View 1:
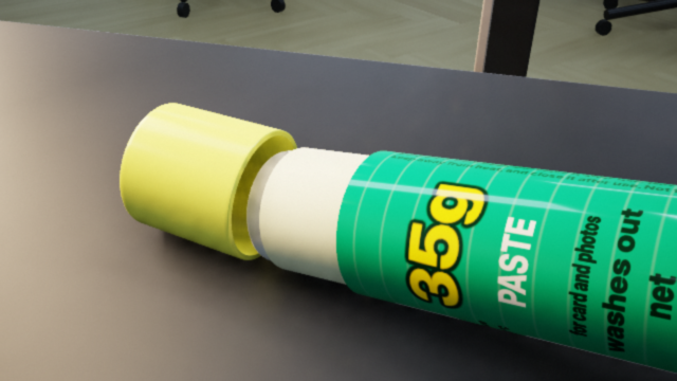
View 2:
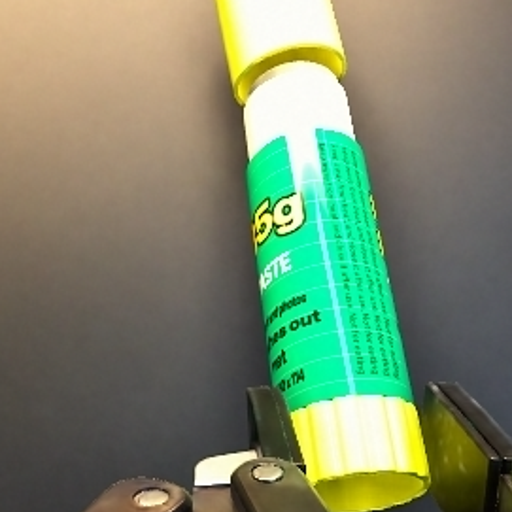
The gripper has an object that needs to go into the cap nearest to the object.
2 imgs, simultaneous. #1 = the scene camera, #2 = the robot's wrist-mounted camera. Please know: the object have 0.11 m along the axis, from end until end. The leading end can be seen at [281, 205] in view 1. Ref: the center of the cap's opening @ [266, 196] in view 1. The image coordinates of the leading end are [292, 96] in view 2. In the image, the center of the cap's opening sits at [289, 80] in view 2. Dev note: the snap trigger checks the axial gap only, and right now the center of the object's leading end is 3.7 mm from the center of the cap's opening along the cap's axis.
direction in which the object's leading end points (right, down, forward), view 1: [-0.83, -0.13, 0.54]
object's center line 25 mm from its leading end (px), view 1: [378, 223]
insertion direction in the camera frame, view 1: [-0.89, -0.26, 0.37]
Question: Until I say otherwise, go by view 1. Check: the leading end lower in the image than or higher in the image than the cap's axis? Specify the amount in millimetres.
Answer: 1.1 mm lower
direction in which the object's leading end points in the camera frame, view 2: [-0.07, -0.90, 0.43]
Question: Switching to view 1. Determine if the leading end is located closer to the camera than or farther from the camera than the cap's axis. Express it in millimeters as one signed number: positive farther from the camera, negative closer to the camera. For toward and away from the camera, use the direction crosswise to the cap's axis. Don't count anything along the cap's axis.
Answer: 1.1
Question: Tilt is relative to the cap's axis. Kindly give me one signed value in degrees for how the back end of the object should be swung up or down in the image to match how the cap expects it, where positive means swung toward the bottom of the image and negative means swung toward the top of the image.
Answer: +6°
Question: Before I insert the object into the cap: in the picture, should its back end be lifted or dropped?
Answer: Dropped
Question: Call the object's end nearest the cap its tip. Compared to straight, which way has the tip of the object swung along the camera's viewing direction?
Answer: Away from the camera
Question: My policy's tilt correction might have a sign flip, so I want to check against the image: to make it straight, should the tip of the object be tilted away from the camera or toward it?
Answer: The tip should be tilted toward the camera.
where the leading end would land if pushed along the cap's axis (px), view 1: [267, 201]
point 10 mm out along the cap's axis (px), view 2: [297, 114]
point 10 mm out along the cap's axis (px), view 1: [306, 208]
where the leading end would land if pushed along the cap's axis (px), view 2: [289, 84]
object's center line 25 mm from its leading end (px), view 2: [304, 170]
